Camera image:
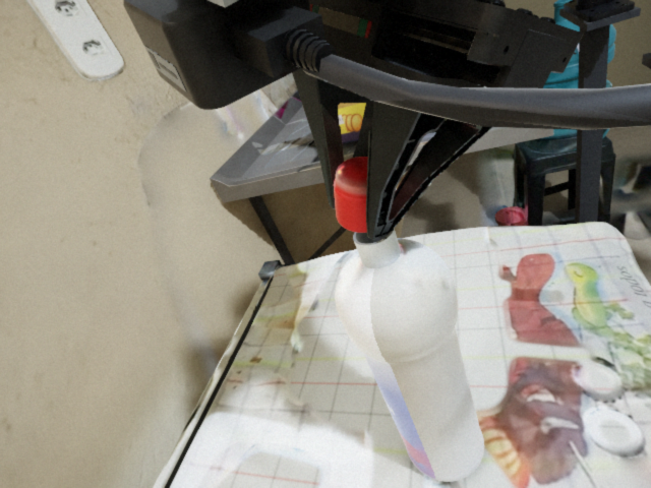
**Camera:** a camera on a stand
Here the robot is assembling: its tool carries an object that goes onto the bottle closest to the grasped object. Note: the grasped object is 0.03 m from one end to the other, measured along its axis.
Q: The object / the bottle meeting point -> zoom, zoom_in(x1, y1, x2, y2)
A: zoom_in(290, 140, 420, 270)
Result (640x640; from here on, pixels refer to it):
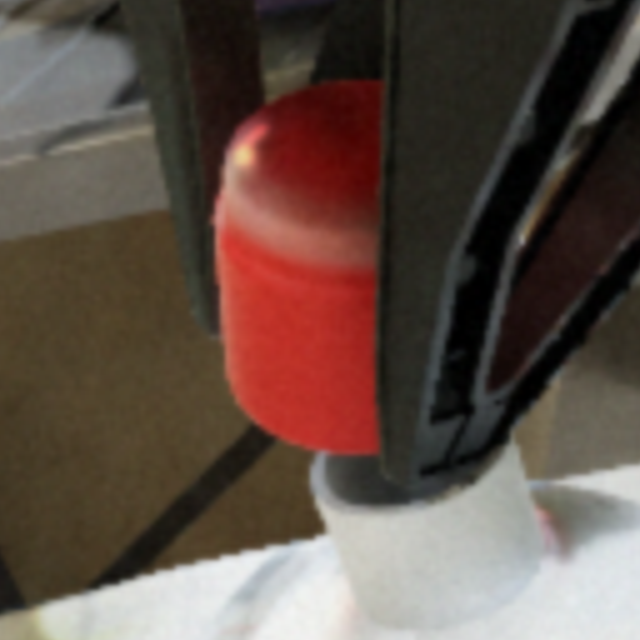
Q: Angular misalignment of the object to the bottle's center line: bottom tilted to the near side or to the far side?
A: far side
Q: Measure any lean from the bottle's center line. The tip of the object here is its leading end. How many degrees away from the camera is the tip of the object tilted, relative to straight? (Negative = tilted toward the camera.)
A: 15°
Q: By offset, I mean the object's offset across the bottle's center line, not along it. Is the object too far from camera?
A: Yes
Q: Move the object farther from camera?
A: No
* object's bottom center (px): (356,369)
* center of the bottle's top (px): (407,452)
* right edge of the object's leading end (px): (482,347)
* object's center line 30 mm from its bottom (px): (353,143)
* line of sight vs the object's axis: 46°
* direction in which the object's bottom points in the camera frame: [0.08, 0.67, 0.74]
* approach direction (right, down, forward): [0.34, 0.78, 0.53]
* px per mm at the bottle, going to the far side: 5.0
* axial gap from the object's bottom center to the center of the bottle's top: 9 mm
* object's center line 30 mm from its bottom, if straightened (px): (270,122)
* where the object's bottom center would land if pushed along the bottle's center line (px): (379,434)
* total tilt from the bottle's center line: 20°
